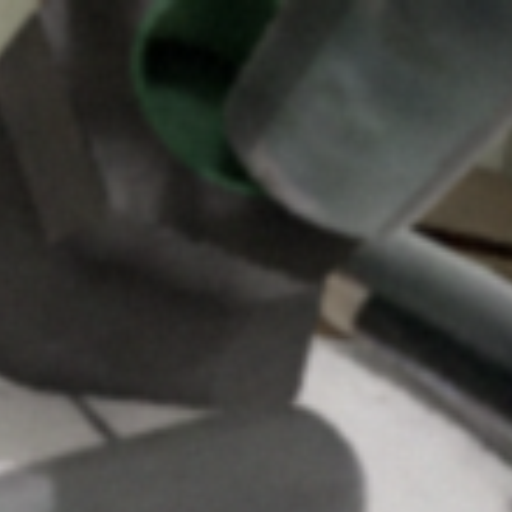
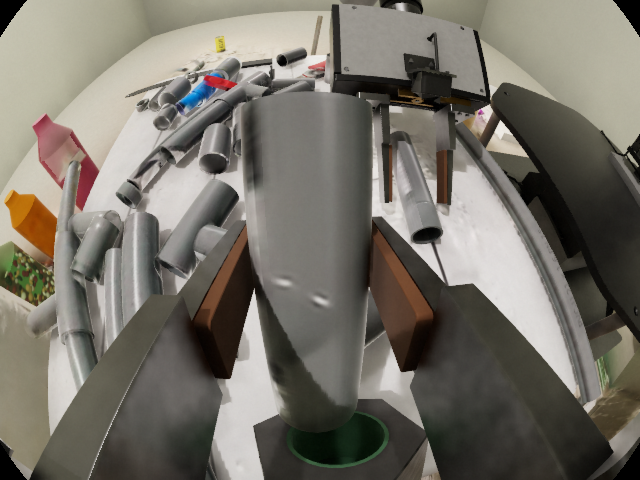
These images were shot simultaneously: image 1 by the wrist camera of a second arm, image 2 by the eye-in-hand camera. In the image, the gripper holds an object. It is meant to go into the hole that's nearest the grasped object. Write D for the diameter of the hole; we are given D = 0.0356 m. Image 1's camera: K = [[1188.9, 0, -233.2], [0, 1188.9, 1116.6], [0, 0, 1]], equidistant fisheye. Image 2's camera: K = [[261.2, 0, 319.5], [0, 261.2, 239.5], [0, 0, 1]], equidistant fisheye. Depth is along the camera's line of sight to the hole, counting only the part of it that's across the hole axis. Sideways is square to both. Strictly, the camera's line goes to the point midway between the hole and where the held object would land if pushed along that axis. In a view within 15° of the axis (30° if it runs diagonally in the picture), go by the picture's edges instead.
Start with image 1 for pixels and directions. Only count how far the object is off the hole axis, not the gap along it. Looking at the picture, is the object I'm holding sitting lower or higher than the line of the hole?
lower
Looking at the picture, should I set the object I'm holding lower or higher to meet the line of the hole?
higher
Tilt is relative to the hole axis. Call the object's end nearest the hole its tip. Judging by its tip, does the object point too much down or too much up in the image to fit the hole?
down
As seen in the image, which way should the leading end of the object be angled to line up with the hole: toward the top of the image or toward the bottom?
top
